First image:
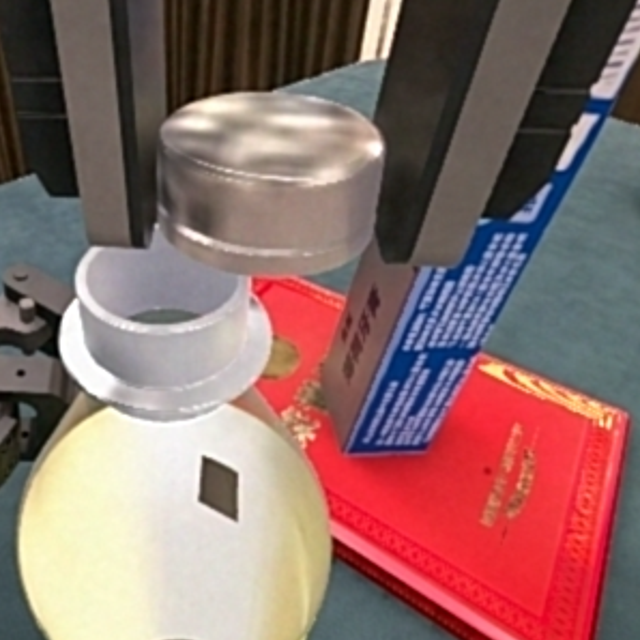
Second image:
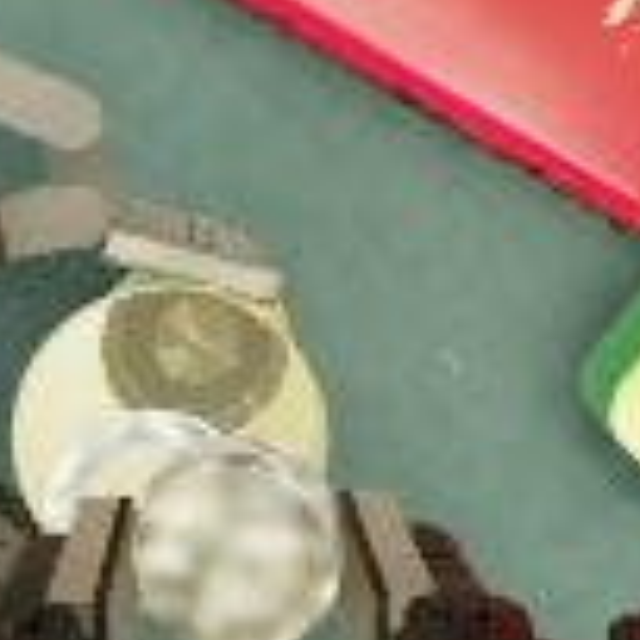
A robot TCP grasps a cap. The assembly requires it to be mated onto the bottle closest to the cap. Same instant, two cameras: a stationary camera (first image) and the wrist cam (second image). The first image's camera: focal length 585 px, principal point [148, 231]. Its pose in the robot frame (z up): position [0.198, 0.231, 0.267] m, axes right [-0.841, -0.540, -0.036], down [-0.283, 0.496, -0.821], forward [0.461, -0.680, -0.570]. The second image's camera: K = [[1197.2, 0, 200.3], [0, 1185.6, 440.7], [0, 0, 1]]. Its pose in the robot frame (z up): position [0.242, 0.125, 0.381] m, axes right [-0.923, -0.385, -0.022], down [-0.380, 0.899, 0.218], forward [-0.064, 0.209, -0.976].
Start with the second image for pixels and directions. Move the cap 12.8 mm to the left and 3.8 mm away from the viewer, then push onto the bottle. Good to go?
Yes. It's already straight, so go ahead.
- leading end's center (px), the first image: [261, 214]
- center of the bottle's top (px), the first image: [162, 270]
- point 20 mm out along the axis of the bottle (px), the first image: [158, 141]
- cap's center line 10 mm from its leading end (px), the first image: [267, 145]
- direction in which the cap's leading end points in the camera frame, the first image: [0.03, 0.84, 0.54]
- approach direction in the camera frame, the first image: [0.04, 0.82, 0.57]
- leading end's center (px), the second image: [236, 534]
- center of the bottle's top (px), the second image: [144, 532]
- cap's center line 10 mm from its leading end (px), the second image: [236, 554]
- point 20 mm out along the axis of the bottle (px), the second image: [134, 577]
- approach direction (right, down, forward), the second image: [0.02, -0.22, 0.98]
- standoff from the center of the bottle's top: 8.7 mm
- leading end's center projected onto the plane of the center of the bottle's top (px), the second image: [236, 516]
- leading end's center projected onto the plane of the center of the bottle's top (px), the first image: [257, 266]
